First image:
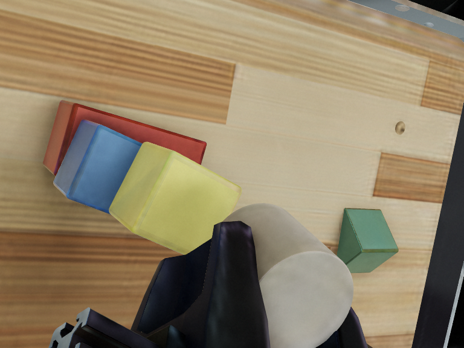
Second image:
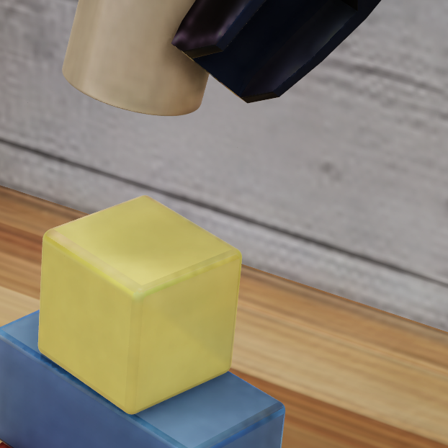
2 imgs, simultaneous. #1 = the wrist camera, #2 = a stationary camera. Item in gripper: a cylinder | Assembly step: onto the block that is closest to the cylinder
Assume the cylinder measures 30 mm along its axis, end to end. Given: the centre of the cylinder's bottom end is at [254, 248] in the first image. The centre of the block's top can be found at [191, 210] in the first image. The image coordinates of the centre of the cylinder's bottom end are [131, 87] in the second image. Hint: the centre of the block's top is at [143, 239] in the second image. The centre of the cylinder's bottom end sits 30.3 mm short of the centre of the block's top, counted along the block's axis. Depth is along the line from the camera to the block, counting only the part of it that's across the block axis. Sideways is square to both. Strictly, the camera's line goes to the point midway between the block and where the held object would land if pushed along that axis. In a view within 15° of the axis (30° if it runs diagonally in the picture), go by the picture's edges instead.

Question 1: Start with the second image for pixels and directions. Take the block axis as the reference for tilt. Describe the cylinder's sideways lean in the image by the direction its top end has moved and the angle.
Right, 10°

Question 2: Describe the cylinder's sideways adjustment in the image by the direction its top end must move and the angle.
Left, 10°

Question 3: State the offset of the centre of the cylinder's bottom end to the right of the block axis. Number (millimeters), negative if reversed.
-4

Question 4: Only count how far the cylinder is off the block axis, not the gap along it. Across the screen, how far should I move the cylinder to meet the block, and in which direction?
4 mm to the right

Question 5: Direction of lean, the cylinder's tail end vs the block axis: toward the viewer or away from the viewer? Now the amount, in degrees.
Away, 6°

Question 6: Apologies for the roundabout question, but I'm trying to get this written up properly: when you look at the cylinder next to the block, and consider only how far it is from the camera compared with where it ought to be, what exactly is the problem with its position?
It's too far from the camera

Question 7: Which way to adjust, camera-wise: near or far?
Near.
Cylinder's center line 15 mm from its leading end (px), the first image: [276, 274]
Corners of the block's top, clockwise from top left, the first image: [173, 150], [245, 189], [207, 265], [131, 232]
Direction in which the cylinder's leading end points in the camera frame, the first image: [-0.34, -0.32, 0.88]
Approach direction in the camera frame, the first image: [-0.47, -0.17, 0.87]
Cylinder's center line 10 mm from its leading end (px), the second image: [143, 40]
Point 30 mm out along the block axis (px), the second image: [152, 105]
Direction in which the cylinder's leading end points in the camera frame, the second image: [-0.25, 0.89, 0.38]
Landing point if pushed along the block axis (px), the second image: [122, 221]
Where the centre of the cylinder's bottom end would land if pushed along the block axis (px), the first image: [208, 222]

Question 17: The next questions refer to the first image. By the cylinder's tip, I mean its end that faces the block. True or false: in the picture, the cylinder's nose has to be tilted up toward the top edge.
False

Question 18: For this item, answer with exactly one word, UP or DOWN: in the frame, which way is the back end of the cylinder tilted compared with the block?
DOWN
